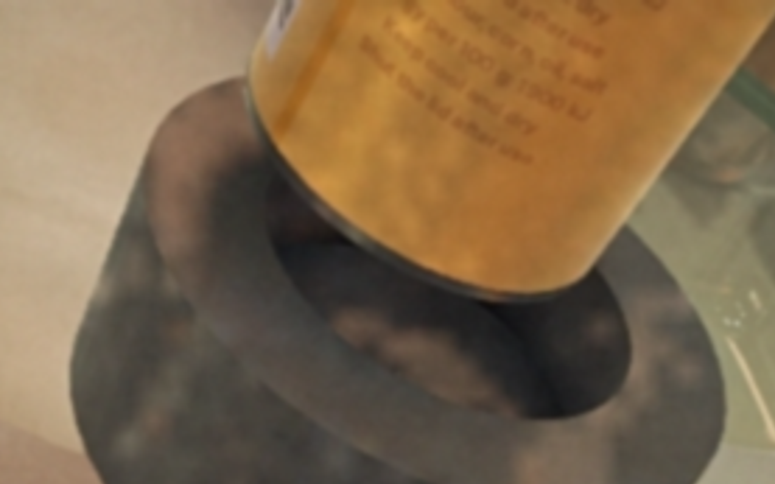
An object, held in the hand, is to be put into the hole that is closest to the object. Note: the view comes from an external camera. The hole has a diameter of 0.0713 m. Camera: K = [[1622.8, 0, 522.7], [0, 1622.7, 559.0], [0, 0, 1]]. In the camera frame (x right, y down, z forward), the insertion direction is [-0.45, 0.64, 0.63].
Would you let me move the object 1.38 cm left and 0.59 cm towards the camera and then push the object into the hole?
No. That move goes the wrong way. Tilt the object's tail end 3.3° left, pivoting on its lower end. Shift the object 1.38 cm right and 0.59 cm towards the camera. Then push it straight in.

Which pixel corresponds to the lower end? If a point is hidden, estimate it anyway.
[425, 161]

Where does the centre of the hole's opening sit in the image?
[455, 272]

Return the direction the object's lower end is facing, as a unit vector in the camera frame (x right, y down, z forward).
[-0.50, 0.60, 0.63]

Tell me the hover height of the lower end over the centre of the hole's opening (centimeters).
1.29 cm

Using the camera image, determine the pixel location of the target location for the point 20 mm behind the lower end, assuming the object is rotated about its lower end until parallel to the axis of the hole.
[475, 66]

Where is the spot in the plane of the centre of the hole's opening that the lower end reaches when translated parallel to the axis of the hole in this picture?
[395, 218]

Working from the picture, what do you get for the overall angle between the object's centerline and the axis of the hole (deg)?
3.4°
